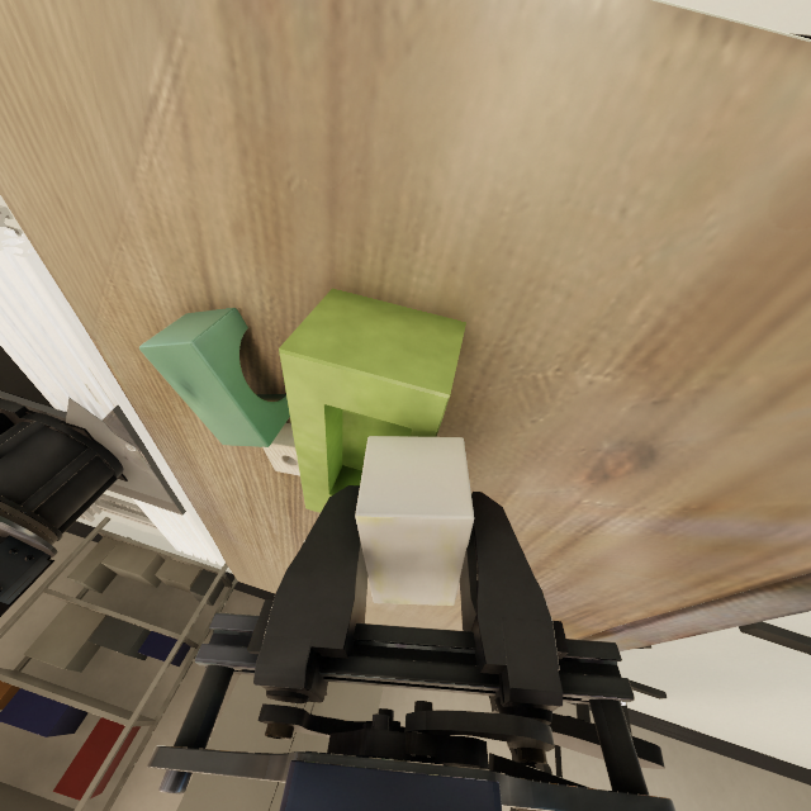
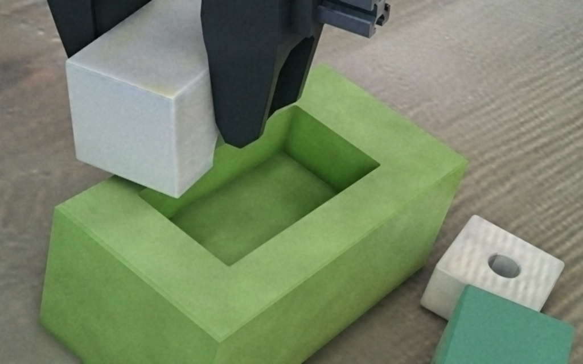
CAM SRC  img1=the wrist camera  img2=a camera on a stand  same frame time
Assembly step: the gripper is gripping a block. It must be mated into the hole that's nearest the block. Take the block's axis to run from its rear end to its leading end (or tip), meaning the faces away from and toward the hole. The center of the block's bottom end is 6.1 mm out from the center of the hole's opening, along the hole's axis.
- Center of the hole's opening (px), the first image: (363, 467)
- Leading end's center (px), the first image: (415, 491)
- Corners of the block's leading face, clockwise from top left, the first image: (367, 434), (463, 435), (449, 533), (380, 531)
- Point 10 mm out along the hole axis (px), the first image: (354, 488)
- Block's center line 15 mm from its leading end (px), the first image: (414, 529)
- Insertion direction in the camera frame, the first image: [0.24, -0.68, 0.69]
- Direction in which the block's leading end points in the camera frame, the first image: [0.03, -0.66, 0.75]
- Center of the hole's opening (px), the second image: (264, 178)
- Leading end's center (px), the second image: (196, 119)
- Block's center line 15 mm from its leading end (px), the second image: (195, 69)
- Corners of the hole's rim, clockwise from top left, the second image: (135, 193), (295, 104), (381, 164), (228, 267)
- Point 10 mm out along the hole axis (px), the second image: (273, 149)
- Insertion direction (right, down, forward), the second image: [-0.23, 0.74, 0.64]
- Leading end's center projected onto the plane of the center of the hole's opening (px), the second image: (192, 137)
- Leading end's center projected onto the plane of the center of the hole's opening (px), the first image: (418, 478)

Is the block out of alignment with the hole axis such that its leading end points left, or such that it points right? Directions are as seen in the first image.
Left

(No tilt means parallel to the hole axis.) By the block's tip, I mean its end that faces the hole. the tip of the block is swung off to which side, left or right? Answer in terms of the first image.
left

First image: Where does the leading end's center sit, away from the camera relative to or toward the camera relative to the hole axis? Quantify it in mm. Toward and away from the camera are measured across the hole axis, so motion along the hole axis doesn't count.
5 mm toward

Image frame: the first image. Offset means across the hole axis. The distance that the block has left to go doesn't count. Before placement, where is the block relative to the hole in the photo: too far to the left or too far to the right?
It's too far to the right.

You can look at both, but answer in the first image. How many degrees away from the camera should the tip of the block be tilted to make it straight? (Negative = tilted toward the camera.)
-6°

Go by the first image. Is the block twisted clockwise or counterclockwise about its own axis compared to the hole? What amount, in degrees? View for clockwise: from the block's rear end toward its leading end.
9° counterclockwise

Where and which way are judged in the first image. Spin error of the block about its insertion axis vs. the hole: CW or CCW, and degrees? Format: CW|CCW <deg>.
CCW 9

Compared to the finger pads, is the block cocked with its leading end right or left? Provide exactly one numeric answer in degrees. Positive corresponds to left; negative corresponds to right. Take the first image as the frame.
2

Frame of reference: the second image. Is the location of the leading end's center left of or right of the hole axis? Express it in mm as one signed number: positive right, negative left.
-21

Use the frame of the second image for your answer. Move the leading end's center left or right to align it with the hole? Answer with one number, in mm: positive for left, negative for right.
-21
